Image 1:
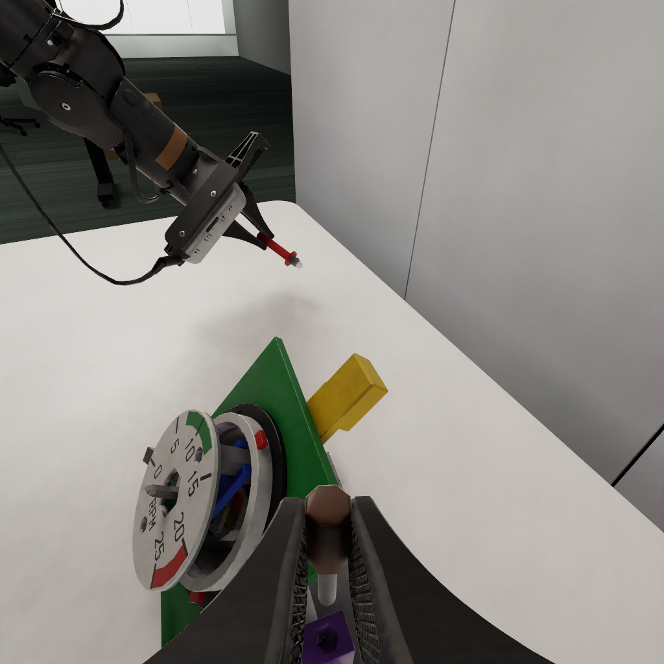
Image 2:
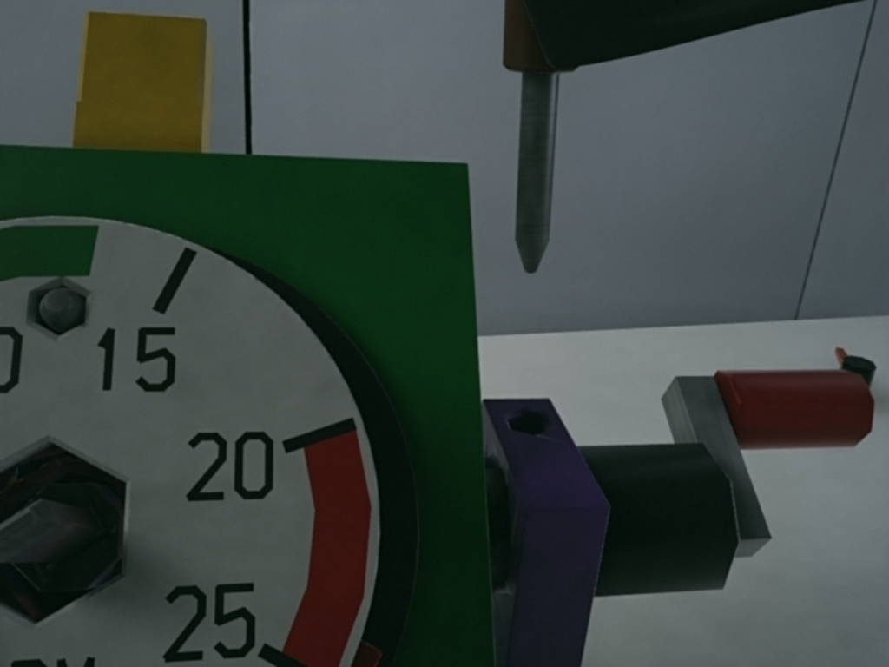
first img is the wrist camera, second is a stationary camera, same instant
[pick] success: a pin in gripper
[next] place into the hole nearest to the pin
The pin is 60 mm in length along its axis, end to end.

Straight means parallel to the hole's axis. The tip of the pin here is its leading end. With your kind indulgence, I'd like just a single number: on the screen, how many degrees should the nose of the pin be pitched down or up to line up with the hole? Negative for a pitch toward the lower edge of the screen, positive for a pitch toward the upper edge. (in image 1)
+4°

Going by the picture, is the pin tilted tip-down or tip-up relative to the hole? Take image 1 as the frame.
tip-down

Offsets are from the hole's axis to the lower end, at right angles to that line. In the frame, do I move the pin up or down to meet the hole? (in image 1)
down

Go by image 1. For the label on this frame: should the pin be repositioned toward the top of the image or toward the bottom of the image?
Bottom

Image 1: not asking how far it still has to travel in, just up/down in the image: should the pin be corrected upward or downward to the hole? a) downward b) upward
a
